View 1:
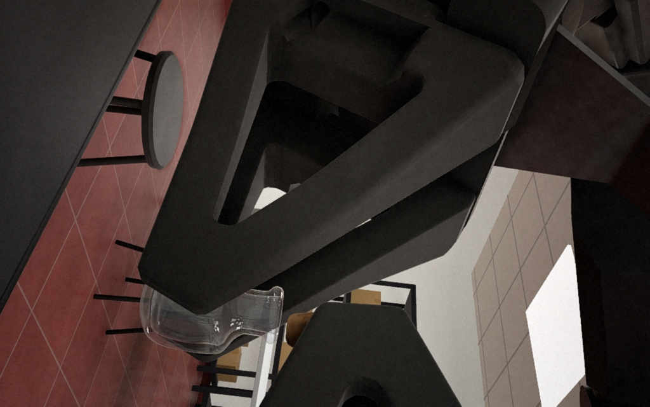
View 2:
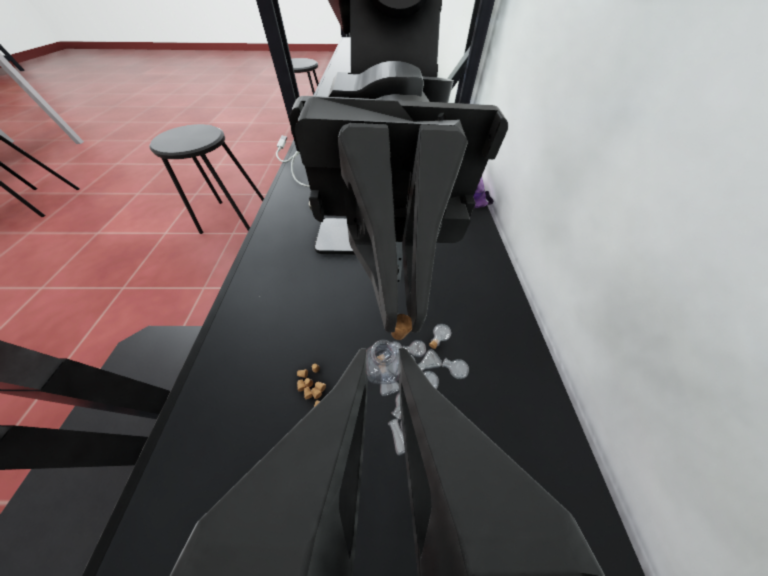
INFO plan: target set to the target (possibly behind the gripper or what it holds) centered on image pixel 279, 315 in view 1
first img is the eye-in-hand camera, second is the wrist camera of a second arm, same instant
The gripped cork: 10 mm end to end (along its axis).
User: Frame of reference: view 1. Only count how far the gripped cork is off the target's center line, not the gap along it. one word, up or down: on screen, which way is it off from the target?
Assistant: down

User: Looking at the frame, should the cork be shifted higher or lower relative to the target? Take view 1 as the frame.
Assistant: Higher

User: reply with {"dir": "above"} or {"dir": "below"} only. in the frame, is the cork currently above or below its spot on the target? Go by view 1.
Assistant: {"dir": "below"}

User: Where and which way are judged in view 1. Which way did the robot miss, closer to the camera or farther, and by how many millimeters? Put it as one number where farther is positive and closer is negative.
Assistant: -7.8 mm

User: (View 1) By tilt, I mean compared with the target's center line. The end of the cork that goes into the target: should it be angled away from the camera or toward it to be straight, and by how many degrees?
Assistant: Toward the camera, 14°
